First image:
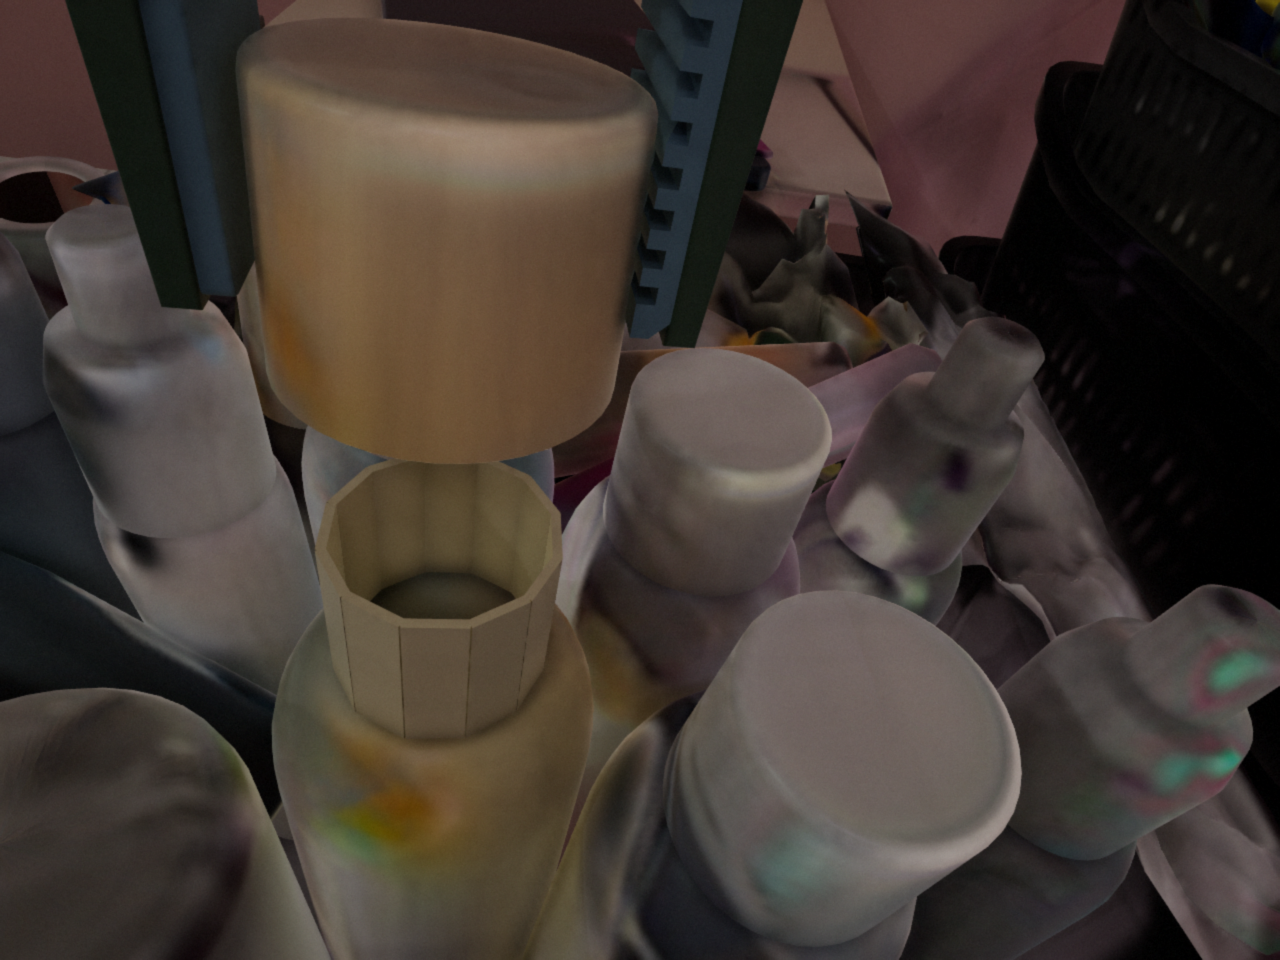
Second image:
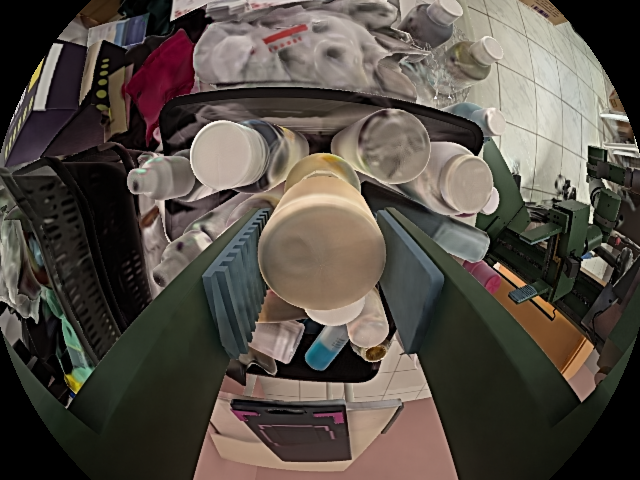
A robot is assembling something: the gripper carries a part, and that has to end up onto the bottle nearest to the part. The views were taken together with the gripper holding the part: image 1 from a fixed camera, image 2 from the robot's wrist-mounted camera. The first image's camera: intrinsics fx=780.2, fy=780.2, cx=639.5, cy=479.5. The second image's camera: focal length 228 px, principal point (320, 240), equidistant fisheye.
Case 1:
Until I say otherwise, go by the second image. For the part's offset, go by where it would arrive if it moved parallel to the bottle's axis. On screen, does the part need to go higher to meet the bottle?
Yes

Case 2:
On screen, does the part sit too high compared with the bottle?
No

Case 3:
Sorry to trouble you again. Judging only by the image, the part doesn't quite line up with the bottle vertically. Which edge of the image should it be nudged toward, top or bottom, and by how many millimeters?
Top, 2.1 mm

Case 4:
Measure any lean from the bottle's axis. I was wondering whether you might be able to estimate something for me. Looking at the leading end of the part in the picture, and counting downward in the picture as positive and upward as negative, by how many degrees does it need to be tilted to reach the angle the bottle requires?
+5°

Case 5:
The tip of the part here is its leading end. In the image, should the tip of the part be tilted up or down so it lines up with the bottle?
down
